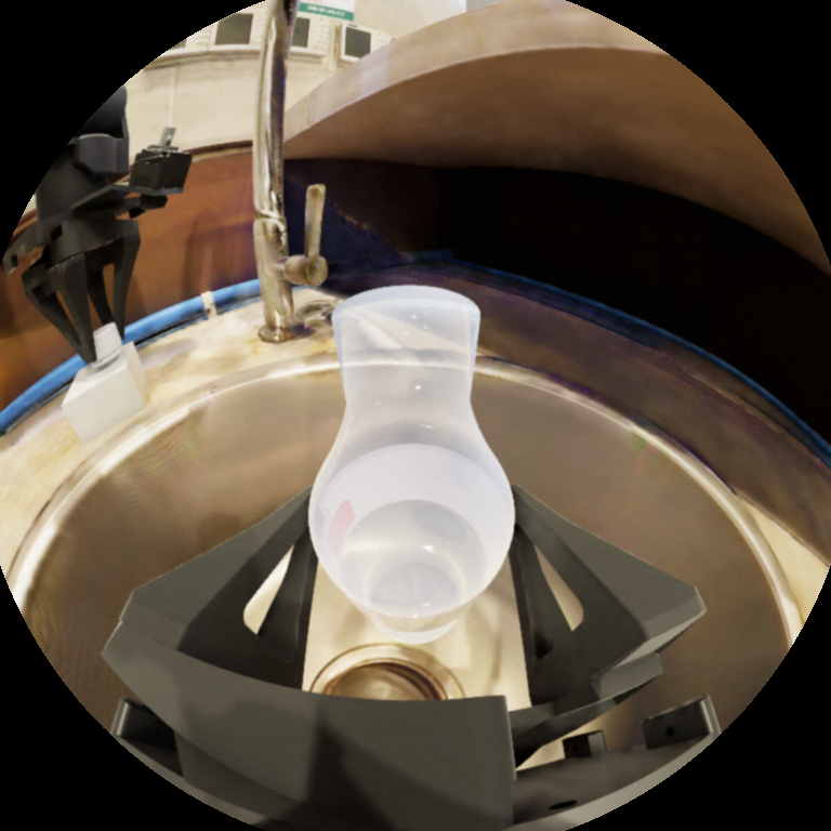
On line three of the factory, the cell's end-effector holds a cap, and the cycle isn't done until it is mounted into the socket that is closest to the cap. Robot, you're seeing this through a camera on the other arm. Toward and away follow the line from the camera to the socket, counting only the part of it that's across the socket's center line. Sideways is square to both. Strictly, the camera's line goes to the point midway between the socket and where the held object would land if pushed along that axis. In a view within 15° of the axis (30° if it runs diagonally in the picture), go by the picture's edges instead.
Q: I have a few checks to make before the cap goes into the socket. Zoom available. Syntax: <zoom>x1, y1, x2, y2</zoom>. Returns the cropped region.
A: <zoom>60, 310, 170, 420</zoom>
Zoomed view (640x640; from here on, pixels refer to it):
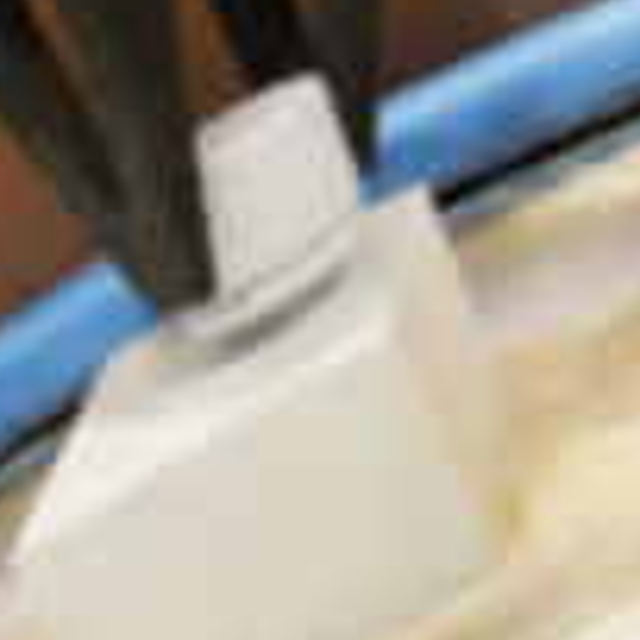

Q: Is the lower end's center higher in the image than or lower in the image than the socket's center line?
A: higher

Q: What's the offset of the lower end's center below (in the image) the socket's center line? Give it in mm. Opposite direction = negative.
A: -4.5

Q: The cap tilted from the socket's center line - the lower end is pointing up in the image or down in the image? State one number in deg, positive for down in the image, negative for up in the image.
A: -0.7

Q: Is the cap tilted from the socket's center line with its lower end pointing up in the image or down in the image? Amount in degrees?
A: 0.7 deg up
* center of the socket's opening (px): [260, 311]
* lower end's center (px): [279, 276]
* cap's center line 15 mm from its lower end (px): [239, 174]
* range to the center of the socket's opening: 27.0 cm
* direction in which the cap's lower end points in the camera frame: [-0.01, 0.78, 0.63]
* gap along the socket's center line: 2.4 mm
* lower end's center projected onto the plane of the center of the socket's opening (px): [286, 293]
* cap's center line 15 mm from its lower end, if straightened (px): [240, 174]
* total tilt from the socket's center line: 0.7 deg
